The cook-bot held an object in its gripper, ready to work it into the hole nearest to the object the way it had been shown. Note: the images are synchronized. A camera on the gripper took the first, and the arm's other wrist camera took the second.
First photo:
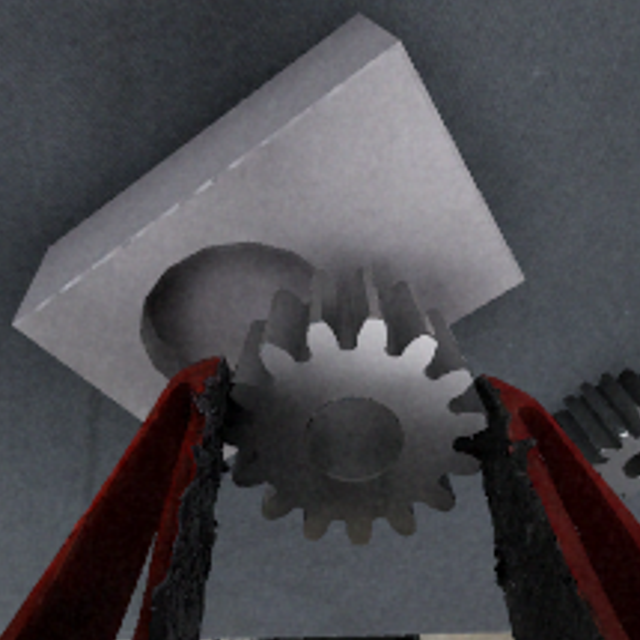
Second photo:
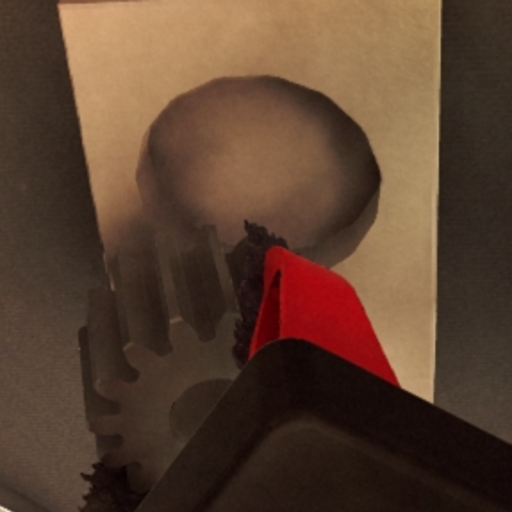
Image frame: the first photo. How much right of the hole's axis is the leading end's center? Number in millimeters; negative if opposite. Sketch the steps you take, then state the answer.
Leading end at [347, 367], hole at [242, 329]
Gap along the axis ≈ 17.8 mm
Pushed straight in, it lands at [332, 315]
Its miss has a component of 90.3 px right
Scale that way ≈ 4.47 px/mm
Offset = 90.3 / 4.47 = 20.2 mm
Final answer: 20.2
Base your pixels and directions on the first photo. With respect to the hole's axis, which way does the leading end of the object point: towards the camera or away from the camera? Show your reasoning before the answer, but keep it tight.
If it were straight, the object would be seen about 43° from end-on
It's seen about 27° from end-on
Its tail end leans 43 - 27 = 16° towards the camera, so its leading end points away from the camera
Final answer: Away
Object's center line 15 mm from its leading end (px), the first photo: [351, 406]
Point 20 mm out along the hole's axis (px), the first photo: [247, 392]
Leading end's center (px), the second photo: [196, 323]
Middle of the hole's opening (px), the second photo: [256, 186]
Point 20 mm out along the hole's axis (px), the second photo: [240, 250]
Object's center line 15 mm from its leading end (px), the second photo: [208, 376]
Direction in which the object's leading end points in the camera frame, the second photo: [-0.09, -0.59, 0.80]
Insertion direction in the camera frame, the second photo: [0.21, -0.62, 0.76]
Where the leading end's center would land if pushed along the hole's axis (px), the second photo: [212, 266]
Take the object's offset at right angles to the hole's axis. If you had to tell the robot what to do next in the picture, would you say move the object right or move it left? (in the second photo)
I'd say move it right.
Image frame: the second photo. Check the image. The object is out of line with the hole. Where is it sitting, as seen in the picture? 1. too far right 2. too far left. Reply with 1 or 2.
2
